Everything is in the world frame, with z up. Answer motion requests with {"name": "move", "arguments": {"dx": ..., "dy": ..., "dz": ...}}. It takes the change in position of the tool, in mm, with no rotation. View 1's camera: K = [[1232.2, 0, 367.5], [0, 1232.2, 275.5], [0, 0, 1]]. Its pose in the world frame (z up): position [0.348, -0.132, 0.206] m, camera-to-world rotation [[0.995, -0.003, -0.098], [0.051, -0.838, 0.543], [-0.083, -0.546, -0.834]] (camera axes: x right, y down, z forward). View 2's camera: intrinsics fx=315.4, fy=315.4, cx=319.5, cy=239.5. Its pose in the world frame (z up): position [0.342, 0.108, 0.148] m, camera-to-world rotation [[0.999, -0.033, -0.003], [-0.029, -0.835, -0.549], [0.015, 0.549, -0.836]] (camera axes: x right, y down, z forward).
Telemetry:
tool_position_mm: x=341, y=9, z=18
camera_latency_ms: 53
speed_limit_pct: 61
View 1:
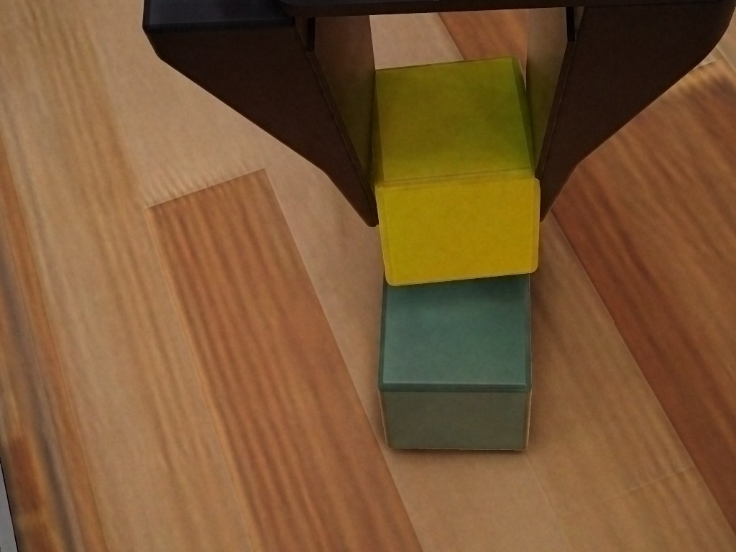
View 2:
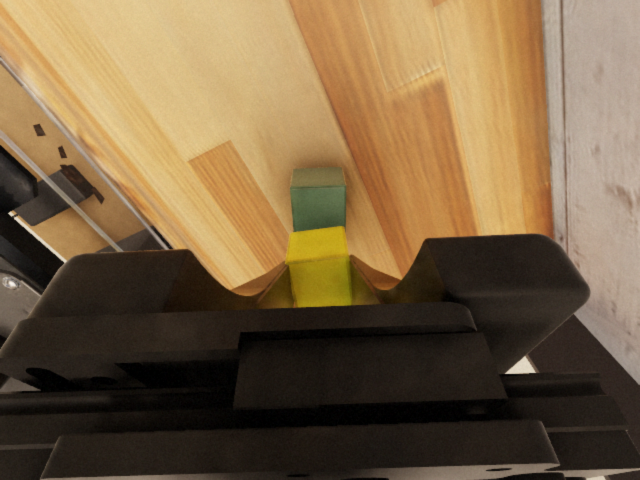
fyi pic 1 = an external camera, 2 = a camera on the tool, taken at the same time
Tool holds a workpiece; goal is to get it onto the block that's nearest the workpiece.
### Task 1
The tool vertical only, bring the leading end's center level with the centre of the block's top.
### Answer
{"name": "move", "arguments": {"dx": 0, "dy": 0, "dz": -15}}
